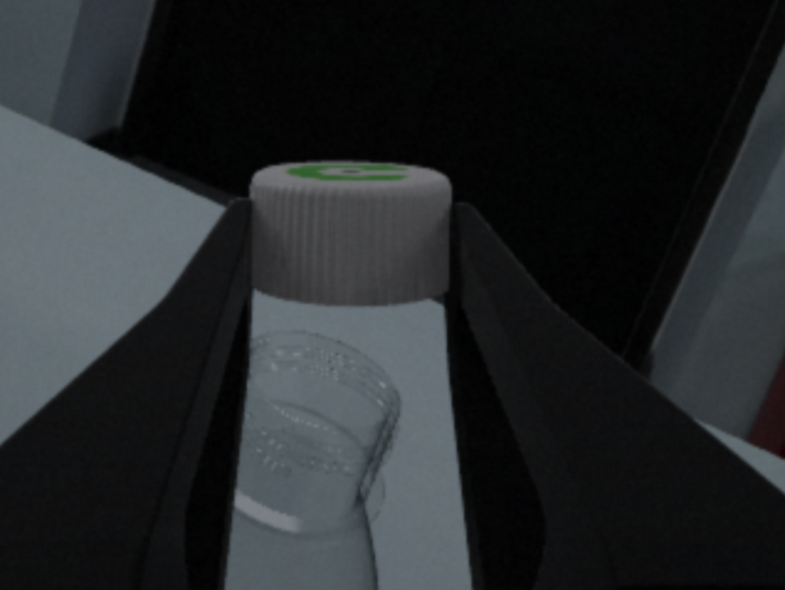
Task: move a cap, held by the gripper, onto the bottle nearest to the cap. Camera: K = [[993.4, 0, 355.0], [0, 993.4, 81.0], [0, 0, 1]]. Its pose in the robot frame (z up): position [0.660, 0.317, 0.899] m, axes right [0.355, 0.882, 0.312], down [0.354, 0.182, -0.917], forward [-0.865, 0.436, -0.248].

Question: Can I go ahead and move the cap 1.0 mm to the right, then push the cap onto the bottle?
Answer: No. Swing the cap's top 18.4° to the right and 11.2° nearer to the camera, pivoting on its leading end. Then make that move, and slide it straight on.
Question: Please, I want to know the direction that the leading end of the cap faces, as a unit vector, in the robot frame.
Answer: [0.32, 0.18, -0.93]
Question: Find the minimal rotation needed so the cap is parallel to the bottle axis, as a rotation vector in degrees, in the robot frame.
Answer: [-10, 19, 0]
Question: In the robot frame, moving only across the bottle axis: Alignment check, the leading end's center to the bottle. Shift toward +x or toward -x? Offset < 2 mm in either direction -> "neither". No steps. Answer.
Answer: neither
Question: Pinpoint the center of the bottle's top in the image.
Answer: (321, 377)
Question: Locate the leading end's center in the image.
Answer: (349, 280)
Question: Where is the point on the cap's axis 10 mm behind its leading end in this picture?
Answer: (350, 216)
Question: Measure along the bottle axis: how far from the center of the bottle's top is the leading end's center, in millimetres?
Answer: 17.6 mm
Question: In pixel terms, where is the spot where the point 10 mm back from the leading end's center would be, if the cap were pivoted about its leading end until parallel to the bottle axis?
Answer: (369, 224)
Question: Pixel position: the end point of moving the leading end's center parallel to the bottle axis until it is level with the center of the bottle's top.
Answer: (315, 375)
